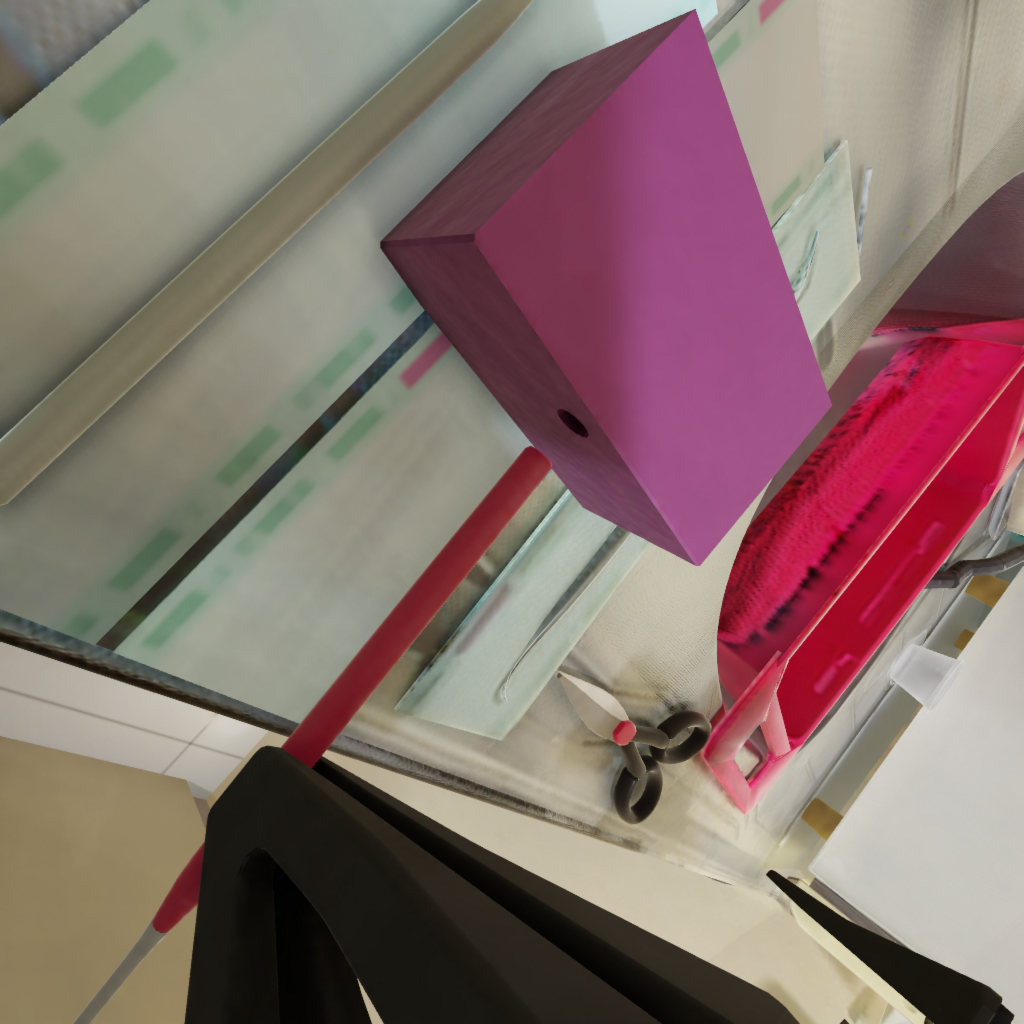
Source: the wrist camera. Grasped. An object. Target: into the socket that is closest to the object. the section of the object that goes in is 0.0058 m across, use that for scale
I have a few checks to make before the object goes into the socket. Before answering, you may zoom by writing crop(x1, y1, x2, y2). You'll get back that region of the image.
crop(400, 360, 610, 570)
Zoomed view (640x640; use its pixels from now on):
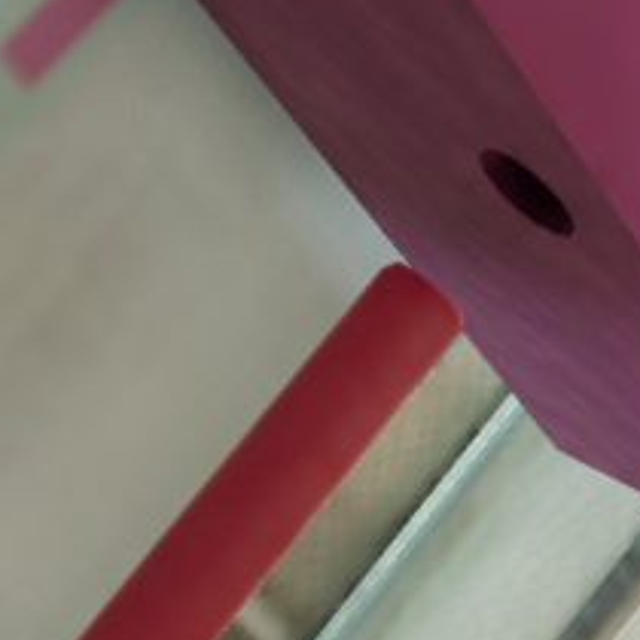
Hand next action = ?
Swing the object's back end 3.2 deg to the left and 7.4 deg toward the viewer, pivoting on its leading end. Move the object 3.1 mm toward the viewer. Then push it straight in.
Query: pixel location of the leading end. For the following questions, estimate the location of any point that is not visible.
(431, 288)
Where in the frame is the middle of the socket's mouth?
(526, 192)
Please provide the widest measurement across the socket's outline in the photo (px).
124 px
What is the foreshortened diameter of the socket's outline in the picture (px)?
37 px
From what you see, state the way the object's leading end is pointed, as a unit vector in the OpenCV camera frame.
[0.63, -0.78, 0.00]
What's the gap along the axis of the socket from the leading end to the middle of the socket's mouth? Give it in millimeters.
6.4 mm
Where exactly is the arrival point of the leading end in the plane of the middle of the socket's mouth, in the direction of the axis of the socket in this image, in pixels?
(509, 201)
